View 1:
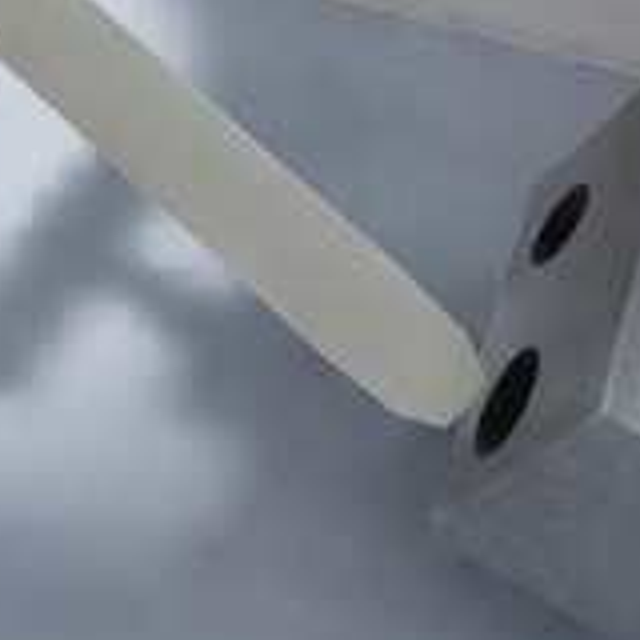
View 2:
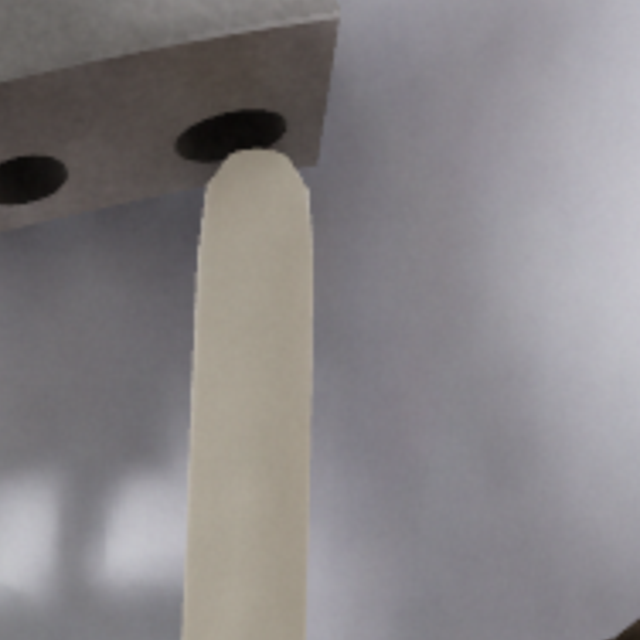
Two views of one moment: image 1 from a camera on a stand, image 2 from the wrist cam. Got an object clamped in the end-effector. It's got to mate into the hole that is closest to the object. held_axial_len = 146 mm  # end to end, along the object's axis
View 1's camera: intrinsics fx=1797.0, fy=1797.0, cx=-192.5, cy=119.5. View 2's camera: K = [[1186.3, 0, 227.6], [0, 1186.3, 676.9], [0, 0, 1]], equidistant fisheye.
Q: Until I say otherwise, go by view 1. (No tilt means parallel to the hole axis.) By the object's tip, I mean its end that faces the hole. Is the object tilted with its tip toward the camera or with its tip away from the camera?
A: It's tilted 9° with its tip toward the camera.
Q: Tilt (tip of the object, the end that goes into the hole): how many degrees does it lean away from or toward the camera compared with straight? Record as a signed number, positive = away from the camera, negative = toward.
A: -9°
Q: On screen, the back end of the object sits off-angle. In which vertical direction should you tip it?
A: Down
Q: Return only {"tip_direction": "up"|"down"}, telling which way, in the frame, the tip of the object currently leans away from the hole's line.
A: {"tip_direction": "down"}
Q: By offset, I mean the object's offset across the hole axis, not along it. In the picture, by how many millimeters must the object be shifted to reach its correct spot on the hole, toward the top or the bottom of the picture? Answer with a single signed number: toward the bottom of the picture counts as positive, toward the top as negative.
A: -2.1 mm
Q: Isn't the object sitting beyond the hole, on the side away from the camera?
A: No
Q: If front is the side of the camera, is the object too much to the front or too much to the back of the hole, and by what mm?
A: Too much to the front, 0.9 mm.
